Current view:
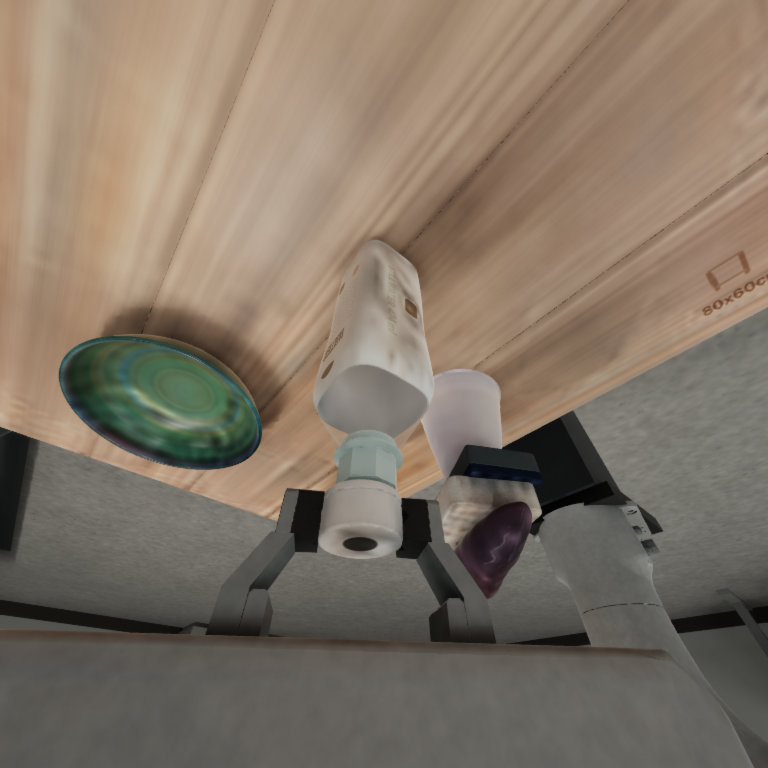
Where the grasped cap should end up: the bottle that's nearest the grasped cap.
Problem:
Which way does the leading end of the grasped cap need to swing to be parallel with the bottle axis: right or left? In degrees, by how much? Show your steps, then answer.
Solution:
Leading end at (362, 499)
10 mm back along its center line: (361, 524)
If it were straight, that would be at (360, 524)
The difference has a component of 0.5 px right
At about 2.61 px/mm, that's 0.5 / 2.61 = 0.2 mm
Its back end leans asin(0.2 / 10) = 1° that way, so its leading end points left
Answer: right, 1°

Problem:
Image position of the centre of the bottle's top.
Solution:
(366, 492)

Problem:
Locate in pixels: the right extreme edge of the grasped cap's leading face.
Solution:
(401, 500)

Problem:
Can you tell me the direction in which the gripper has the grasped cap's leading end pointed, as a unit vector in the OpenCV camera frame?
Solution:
[0.00, -0.67, 0.74]

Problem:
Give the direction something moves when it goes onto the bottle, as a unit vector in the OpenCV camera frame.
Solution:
[0.02, -0.67, 0.74]

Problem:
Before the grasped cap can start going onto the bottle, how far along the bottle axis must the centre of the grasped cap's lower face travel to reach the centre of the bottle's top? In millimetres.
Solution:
3.3 mm

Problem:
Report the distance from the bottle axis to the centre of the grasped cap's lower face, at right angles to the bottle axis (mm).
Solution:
1.5 mm
